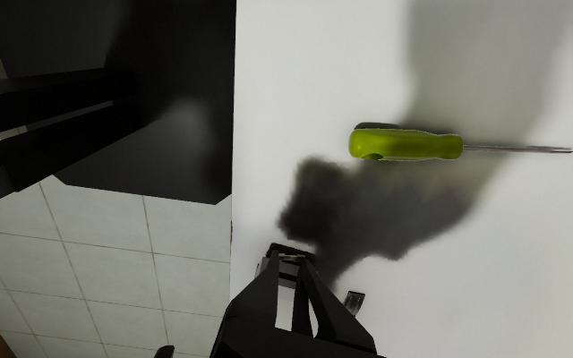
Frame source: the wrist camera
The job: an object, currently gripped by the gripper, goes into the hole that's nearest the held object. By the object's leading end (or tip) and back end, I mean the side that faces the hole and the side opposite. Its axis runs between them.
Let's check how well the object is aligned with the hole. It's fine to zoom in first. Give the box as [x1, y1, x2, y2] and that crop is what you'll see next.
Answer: [230, 220, 330, 320]
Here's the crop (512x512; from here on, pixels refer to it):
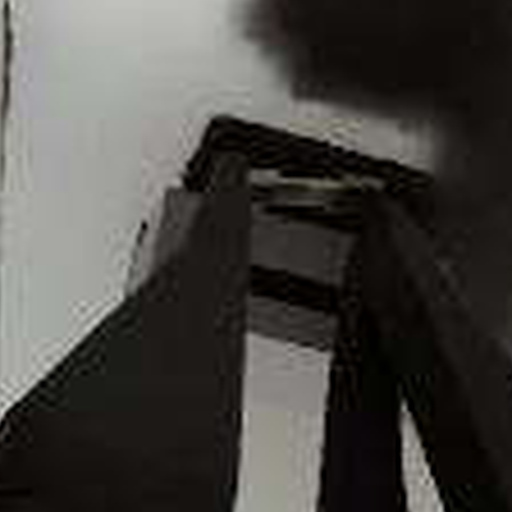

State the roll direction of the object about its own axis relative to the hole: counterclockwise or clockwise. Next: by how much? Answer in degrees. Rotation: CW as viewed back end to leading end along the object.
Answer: counterclockwise, 12°

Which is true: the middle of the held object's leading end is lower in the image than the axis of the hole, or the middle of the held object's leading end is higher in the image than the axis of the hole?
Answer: higher

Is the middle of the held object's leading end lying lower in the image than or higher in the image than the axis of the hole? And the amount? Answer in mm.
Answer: higher, 3.8 mm

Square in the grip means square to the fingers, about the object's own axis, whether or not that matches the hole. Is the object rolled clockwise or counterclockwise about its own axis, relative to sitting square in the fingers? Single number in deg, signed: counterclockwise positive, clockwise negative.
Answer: 13

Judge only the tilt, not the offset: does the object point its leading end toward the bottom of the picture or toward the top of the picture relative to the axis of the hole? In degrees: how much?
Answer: up, 6°
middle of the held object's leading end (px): x=292, y=204
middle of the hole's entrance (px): x=282, y=286
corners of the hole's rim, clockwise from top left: x=217, y=255, x=350, y=290, x=347, y=317, x=212, y=282
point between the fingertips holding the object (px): x=297, y=207
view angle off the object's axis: 24°
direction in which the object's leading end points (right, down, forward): [-0.27, 0.56, 0.78]
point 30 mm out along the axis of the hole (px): x=340, y=207
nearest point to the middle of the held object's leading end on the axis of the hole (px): x=321, y=233
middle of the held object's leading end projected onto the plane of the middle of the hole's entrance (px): x=256, y=259
